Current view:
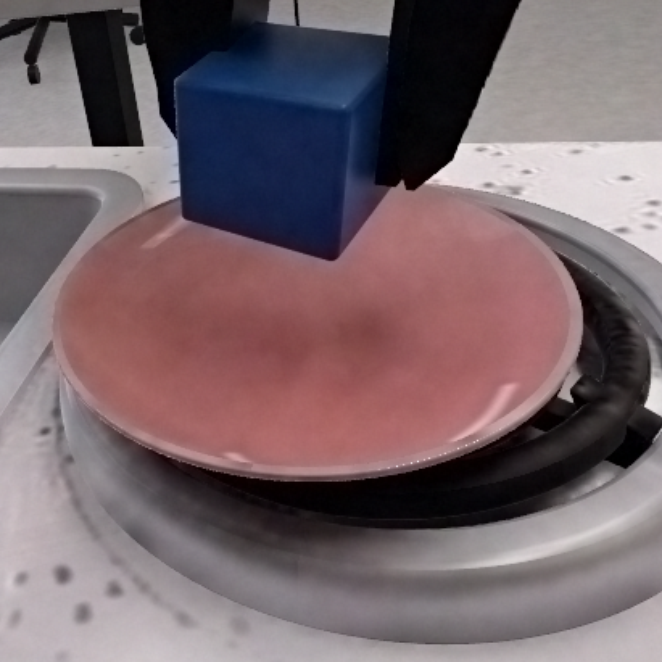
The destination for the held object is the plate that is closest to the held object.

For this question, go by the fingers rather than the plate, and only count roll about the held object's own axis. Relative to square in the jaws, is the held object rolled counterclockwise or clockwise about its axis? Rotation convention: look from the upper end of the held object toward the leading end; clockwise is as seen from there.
Clockwise
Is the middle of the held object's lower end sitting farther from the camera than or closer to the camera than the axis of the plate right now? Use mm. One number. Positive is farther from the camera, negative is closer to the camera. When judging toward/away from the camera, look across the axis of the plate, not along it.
+0.9
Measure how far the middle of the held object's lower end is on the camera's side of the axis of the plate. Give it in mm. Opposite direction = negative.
-0.9
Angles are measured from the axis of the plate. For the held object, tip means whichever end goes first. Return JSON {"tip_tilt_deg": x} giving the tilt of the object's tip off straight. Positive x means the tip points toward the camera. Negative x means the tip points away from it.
{"tip_tilt_deg": -4}
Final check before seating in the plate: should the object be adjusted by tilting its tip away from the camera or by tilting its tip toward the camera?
It should be adjusted by tilting its tip 4° toward the camera.
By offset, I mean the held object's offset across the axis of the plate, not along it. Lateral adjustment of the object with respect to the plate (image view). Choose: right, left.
Left
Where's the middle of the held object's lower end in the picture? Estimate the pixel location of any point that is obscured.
x=287, y=202
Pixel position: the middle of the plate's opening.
x=288, y=286
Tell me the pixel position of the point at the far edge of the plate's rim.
x=280, y=178
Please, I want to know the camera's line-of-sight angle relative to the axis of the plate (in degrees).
54°
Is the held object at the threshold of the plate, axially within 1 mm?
No
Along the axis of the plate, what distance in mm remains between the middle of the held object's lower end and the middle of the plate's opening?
19.1 mm
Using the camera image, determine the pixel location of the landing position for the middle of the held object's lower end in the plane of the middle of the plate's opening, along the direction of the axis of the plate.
x=293, y=283
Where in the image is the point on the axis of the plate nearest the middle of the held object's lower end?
x=281, y=205
